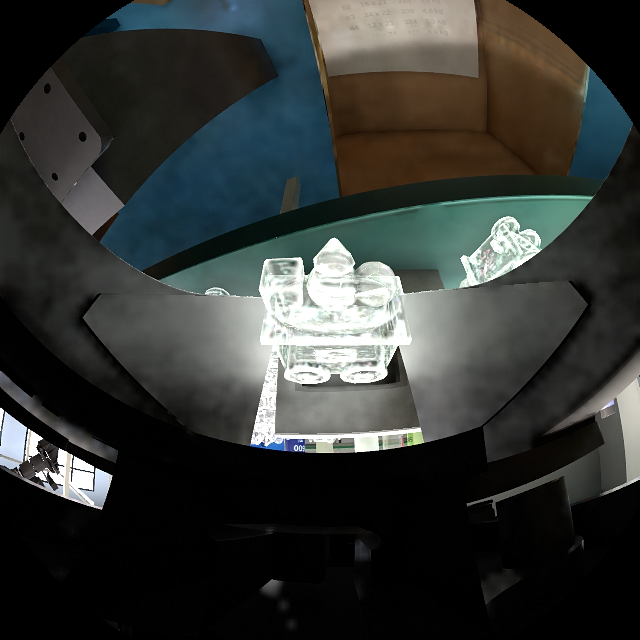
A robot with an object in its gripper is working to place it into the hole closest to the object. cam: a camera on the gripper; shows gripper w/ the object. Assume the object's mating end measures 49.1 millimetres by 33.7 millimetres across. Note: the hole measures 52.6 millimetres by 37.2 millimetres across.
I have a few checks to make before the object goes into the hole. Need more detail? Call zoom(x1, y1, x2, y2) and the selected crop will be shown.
zoom(230, 180, 500, 450)
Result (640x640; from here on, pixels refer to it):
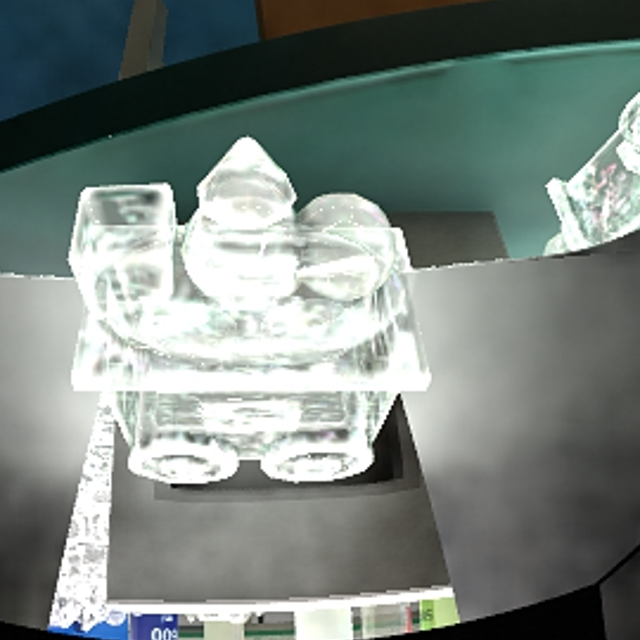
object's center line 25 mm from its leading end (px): (246, 360)
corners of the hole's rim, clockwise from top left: (173, 347), (384, 337), (405, 481), (170, 492)
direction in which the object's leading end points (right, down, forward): [0.08, 0.53, 0.85]
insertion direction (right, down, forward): [0.08, 0.51, 0.86]
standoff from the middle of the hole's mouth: 4.1 mm
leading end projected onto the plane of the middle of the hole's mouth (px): (250, 421)

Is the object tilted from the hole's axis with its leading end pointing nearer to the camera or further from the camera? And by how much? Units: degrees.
1° nearer

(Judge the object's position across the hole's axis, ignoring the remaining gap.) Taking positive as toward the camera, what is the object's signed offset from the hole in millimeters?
+2.4 mm

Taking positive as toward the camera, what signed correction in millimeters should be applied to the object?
-2.4 mm
